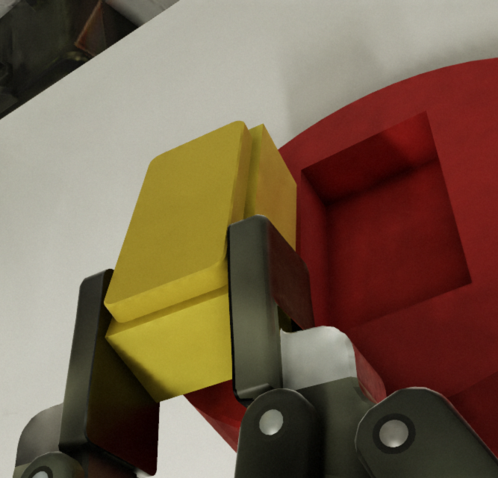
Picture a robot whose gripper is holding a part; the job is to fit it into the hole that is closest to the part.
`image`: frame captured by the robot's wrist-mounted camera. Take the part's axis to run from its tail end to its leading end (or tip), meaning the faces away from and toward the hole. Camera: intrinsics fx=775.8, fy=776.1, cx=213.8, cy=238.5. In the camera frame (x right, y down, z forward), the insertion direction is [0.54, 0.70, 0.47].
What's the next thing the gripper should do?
Tilt the part's tail end 5 degrees to the left, pivoting on its leading end. Move the part 34.5 mm to the right and 1.9 mm further from the camera. Then push it straight in.
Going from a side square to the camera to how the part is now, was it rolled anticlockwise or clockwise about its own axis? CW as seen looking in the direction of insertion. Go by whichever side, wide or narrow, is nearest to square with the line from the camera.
Clockwise
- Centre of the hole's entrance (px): (370, 215)
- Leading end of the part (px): (232, 281)
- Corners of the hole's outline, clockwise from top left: (301, 169), (426, 110), (472, 282), (300, 347)
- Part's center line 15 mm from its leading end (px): (200, 232)
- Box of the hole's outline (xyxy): [300, 110, 472, 347]
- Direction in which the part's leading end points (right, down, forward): [0.47, 0.75, 0.47]
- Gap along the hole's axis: 7.7 mm
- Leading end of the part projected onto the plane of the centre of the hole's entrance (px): (249, 304)
